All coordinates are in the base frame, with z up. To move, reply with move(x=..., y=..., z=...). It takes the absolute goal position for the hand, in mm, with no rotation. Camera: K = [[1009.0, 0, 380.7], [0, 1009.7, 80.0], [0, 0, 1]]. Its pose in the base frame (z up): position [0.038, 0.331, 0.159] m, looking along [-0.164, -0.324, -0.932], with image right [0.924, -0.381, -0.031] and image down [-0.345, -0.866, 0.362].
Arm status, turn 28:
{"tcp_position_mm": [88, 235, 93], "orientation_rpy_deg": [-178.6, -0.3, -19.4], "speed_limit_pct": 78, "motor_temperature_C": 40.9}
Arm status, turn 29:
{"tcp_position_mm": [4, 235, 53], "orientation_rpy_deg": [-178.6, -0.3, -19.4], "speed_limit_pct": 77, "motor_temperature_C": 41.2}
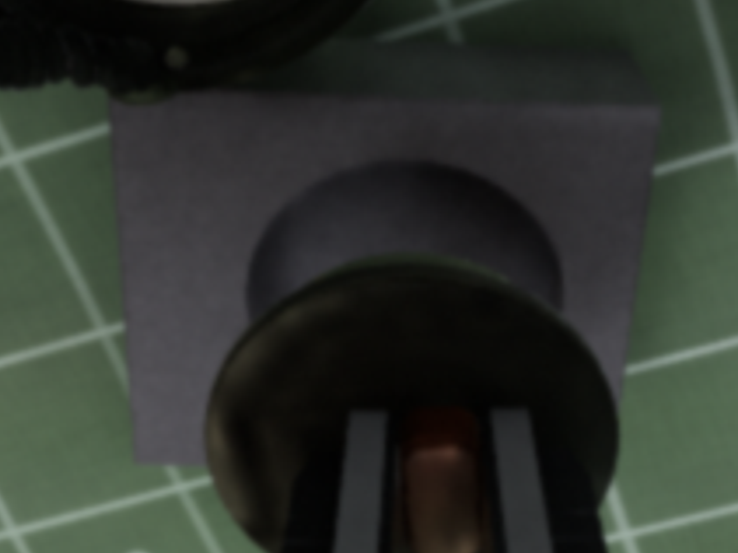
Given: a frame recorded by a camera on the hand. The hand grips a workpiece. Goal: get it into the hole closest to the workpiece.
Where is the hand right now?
[4, 235, 53]
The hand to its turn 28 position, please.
move(x=88, y=235, z=93)
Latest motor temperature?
41.2 C
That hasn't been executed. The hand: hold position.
move(x=4, y=235, z=53)
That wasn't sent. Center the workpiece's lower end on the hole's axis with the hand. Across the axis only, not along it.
move(x=0, y=228, z=53)
